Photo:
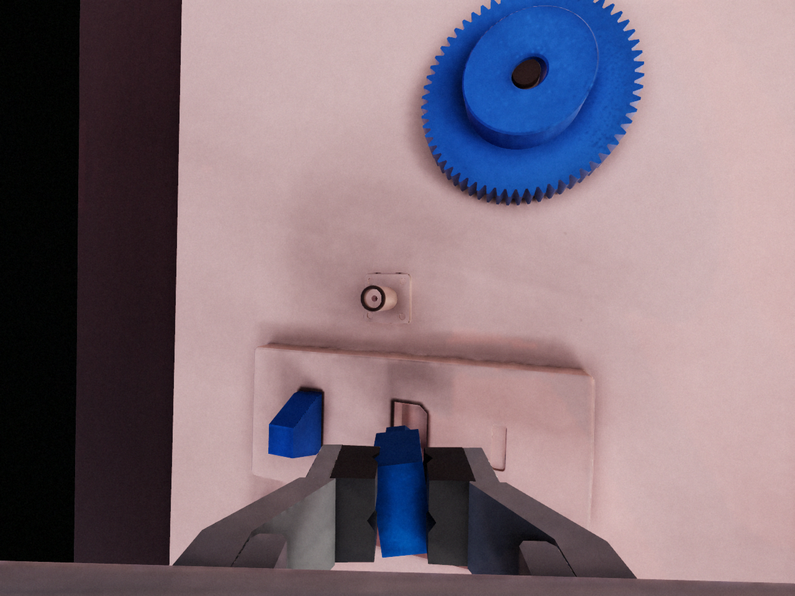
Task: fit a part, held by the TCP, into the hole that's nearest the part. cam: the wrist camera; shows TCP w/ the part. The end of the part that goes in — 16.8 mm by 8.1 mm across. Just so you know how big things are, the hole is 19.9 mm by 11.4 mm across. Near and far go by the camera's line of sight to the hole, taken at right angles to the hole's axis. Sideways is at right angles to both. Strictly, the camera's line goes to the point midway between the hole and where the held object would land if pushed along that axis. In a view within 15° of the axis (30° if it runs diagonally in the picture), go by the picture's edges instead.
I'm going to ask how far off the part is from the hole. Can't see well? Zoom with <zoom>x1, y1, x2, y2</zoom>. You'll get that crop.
<zoom>300, 330, 490, 520</zoom>
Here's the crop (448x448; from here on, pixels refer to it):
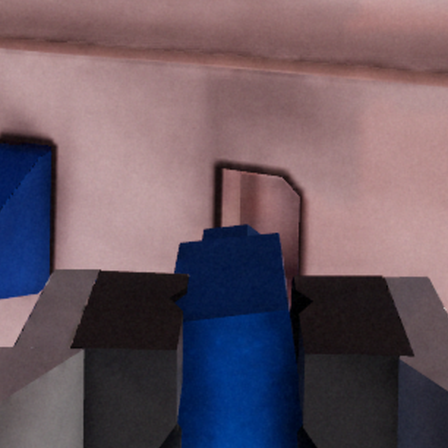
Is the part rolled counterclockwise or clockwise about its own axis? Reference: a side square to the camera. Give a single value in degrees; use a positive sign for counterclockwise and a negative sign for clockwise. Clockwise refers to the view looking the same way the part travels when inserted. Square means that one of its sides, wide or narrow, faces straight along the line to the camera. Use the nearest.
7.9
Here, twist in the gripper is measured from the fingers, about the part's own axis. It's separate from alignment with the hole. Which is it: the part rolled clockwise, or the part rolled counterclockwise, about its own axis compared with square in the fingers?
counterclockwise
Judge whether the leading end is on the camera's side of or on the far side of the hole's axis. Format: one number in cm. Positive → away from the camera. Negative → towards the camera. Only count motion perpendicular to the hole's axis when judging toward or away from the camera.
0.15
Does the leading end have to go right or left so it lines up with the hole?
left
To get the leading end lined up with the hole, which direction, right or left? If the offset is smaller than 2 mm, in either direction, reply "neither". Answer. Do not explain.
neither
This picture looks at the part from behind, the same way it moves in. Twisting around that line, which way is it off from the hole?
Counterclockwise.
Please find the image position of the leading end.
(241, 288)
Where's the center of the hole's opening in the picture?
(258, 244)
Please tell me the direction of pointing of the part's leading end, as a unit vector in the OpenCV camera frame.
[0.02, -0.03, 1.00]
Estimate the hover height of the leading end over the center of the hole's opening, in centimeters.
0.95
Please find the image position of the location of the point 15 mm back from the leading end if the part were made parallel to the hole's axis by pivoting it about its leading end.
(206, 352)
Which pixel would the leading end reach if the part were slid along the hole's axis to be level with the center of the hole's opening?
(259, 257)
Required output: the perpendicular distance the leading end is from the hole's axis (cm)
0.18
